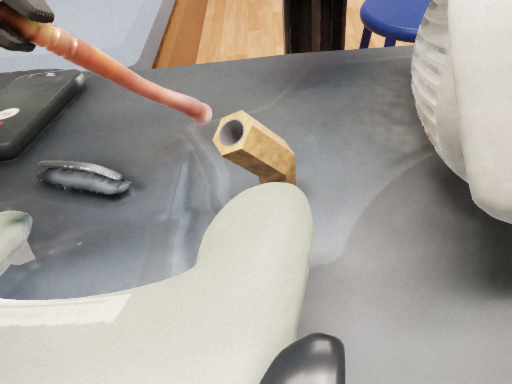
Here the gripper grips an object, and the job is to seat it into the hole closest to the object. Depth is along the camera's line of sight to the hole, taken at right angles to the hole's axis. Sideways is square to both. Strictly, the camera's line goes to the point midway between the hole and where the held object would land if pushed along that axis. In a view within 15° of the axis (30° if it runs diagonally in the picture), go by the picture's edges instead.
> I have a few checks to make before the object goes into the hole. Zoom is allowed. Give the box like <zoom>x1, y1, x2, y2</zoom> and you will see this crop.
<zoom>110, 40, 260, 190</zoom>
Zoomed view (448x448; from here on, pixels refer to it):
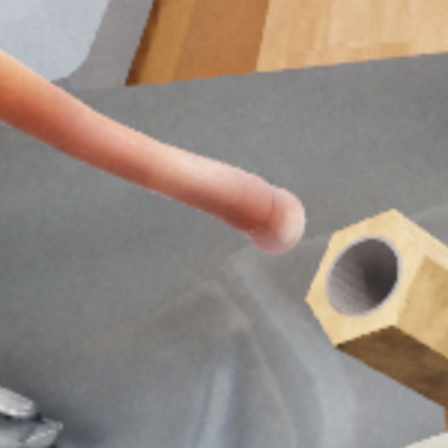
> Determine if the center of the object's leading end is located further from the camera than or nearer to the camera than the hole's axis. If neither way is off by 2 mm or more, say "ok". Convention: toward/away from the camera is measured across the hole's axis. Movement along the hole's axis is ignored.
ok
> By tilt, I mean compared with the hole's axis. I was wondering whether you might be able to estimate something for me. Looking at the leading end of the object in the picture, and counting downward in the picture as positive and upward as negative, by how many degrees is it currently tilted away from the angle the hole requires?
-4°
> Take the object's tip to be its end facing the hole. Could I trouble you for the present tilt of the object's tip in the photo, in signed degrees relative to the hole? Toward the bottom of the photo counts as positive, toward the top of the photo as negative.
-4°
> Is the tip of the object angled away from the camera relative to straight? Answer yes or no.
yes
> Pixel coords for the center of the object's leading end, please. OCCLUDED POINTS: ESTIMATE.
(282, 226)
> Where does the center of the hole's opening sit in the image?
(362, 277)
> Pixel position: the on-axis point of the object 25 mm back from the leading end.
(163, 166)
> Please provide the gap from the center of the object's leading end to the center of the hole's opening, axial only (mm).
19.7
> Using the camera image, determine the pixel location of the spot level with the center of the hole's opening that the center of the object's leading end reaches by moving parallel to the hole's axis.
(362, 276)
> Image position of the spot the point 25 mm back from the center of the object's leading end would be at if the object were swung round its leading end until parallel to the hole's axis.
(164, 151)
